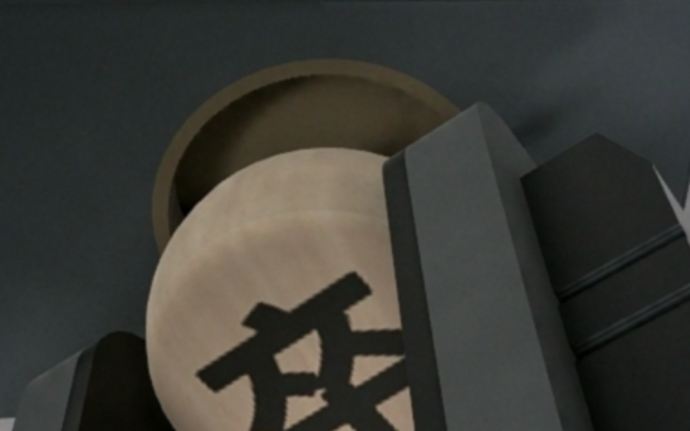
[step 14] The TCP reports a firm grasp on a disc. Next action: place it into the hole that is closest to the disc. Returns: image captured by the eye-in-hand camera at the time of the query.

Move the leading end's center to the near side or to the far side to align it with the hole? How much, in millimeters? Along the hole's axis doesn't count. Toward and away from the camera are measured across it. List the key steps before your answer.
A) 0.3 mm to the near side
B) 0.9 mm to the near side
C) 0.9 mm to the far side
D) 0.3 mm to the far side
Leading end at [334, 286], hole at [328, 220]
Gap along the axis ≈ 10.5 mm
Pushed straight in, it lands at [329, 210]
Its miss has a component of 9.3 px to the near side
Scale that way ≈ 10.68 px/mm
Offset = 9.3 / 10.68 = 0.9 mm
Answer: C

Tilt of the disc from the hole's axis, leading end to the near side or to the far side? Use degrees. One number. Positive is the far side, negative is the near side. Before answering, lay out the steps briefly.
If it were straight, the disc would be seen about 35° from end-on
It's seen about 33° from end-on
Its rear end leans 35 - 33 = 2° to the near side, so its leading end points to the far side
Answer: 2

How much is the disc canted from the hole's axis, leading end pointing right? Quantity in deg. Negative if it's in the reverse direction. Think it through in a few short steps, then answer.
Leading end at [334, 286]
10 mm back along its center line: [326, 370]
If it were straight, that would be at [340, 375]
The difference has a component of 13.4 px left
At about 15.44 px/mm, that's 13.4 / 15.44 = 0.9 mm
Its rear end leans asin(0.9 / 10) = 5° that way, so its leading end points right
Answer: 5

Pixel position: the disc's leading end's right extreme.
[497, 284]

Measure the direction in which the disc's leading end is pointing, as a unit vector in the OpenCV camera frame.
[0.02, -0.53, 0.85]
